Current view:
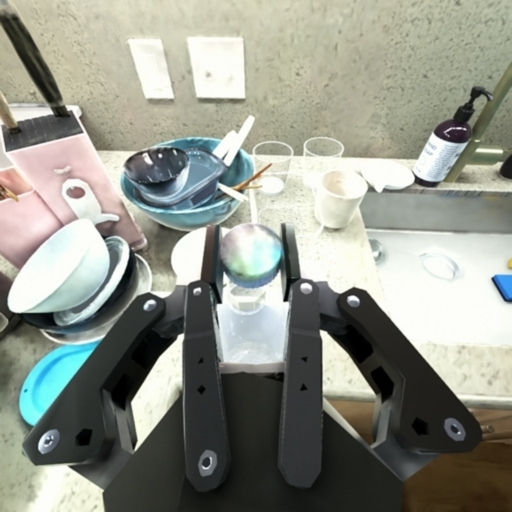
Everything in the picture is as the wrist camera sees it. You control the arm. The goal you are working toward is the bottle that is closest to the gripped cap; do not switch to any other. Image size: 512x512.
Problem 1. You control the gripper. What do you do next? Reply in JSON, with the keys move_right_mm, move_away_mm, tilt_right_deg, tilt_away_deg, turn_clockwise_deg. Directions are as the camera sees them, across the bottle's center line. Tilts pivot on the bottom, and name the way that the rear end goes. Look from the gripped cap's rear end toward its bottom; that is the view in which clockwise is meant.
{"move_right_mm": -4.0, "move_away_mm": 6.2, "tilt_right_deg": 0, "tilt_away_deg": 9, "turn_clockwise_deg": 0}
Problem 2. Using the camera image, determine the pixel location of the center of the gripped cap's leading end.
[251, 261]
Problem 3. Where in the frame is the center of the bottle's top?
[246, 284]
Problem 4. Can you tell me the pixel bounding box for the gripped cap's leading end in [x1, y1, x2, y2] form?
[222, 237, 281, 288]
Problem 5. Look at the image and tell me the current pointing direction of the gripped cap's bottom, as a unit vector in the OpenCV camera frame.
[-0.01, 0.50, 0.87]
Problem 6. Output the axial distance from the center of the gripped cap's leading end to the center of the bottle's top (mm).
34 mm
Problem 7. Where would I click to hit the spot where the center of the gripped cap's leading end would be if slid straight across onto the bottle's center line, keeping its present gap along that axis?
[244, 253]
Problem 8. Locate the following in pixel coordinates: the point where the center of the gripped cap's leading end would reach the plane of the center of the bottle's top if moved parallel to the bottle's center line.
[252, 292]
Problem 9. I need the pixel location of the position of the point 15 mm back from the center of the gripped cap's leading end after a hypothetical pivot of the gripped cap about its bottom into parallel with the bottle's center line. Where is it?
[251, 244]
